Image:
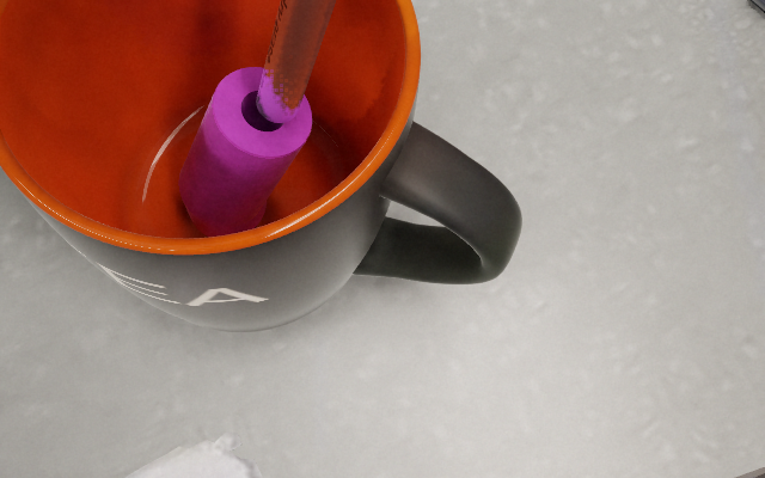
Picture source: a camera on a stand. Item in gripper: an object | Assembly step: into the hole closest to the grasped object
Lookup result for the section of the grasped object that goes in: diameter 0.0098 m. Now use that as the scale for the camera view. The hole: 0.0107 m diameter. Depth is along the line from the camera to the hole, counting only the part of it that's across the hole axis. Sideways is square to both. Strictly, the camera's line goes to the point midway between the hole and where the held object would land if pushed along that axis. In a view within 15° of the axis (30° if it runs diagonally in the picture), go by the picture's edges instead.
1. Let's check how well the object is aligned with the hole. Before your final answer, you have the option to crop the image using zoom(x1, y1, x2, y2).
zoom(150, 20, 300, 170)
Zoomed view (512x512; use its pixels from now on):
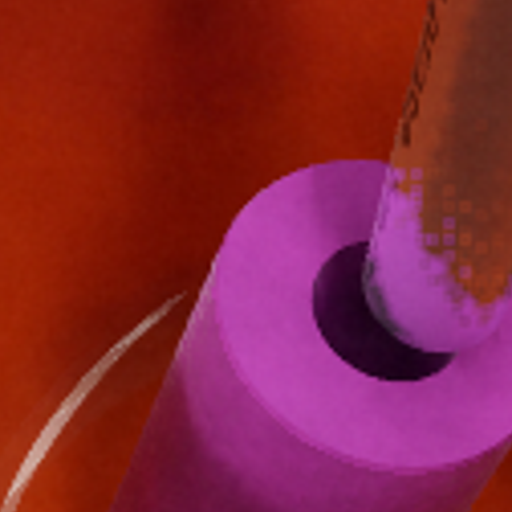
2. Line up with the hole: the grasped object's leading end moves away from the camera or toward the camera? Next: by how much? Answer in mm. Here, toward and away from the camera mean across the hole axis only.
toward, 1 mm
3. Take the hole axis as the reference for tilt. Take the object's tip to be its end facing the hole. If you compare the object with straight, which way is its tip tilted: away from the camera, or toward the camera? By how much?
Away from the camera, 6 degrees
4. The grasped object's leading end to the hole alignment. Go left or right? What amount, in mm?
left, 2 mm
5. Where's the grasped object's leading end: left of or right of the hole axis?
right
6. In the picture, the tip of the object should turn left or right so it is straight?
left
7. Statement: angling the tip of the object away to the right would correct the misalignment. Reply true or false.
false
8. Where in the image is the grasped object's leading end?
(435, 291)
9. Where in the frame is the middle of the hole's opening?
(389, 310)
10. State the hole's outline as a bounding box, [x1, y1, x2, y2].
[311, 240, 466, 381]
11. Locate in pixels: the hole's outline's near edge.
(356, 369)
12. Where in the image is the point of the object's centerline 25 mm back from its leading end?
(493, 89)
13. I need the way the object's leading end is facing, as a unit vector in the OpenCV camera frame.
[-0.25, 0.33, 0.91]
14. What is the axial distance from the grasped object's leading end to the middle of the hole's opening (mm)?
3 mm
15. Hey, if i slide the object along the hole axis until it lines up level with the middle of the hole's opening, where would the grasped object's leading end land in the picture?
(424, 309)
